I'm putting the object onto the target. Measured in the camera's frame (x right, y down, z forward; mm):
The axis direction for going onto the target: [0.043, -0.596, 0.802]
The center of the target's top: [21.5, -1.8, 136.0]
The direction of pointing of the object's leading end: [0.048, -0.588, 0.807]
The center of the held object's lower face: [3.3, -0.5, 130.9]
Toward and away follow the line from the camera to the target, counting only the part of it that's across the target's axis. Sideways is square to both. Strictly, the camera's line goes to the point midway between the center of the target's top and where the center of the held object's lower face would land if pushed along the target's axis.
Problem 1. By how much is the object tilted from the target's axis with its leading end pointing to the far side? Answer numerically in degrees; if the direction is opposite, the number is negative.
1
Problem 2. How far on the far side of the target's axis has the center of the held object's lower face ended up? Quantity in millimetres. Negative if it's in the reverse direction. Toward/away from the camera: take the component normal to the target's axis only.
-3.8
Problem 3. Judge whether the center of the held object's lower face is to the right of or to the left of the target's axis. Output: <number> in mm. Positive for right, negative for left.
-17.6
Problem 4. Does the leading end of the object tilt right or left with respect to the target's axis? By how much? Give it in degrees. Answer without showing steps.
0°
